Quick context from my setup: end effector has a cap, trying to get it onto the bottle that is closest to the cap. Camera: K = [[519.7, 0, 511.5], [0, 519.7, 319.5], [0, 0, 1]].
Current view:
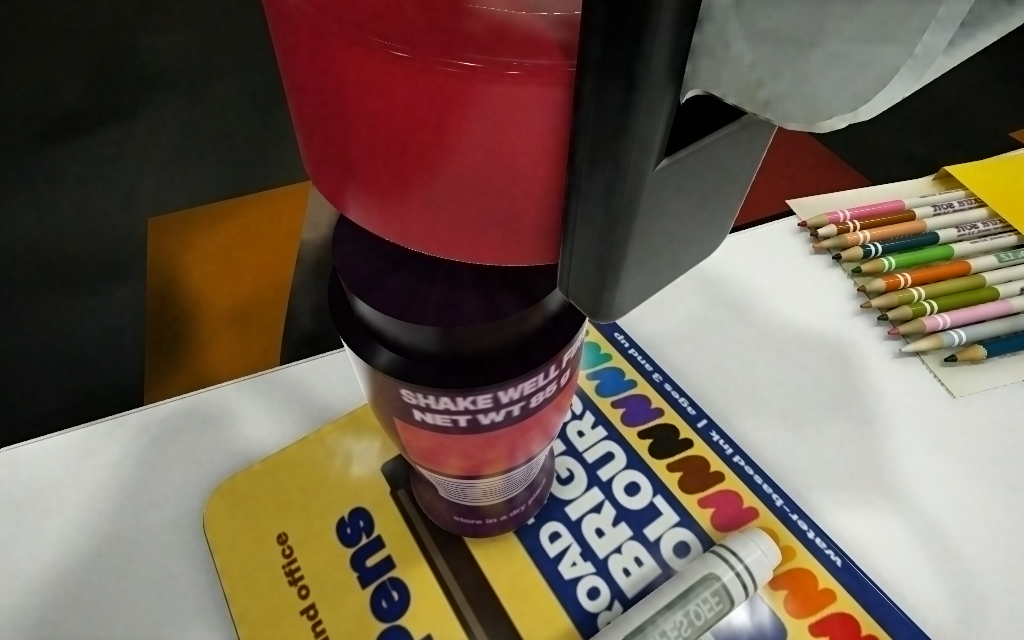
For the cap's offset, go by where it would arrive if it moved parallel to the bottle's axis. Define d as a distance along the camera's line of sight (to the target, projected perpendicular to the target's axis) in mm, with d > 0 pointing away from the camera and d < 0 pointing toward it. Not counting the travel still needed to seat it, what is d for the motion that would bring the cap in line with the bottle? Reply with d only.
6
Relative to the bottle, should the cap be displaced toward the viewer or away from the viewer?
Away from the viewer
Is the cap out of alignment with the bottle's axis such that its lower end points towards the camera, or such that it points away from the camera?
towards
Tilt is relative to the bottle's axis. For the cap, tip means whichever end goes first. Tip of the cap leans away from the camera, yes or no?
No
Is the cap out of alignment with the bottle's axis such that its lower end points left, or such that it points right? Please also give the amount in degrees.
5 degrees left
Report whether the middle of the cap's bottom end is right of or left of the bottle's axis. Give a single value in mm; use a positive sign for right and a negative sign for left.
7
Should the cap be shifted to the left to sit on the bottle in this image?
Yes
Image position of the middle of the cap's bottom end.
x=499, y=134
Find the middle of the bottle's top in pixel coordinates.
x=457, y=228
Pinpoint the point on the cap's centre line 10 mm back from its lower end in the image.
x=504, y=56
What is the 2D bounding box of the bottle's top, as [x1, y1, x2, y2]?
[331, 153, 581, 328]
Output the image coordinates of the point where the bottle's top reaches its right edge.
x=580, y=221
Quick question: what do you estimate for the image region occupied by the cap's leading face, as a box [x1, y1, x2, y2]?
[301, 49, 686, 268]
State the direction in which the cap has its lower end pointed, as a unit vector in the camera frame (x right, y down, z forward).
[-0.08, 0.63, 0.77]
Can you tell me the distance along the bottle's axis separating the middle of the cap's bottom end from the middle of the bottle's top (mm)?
22
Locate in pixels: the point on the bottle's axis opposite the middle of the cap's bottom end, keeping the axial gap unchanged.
x=444, y=112
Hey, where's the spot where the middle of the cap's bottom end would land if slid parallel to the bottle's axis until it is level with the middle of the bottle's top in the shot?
x=501, y=250
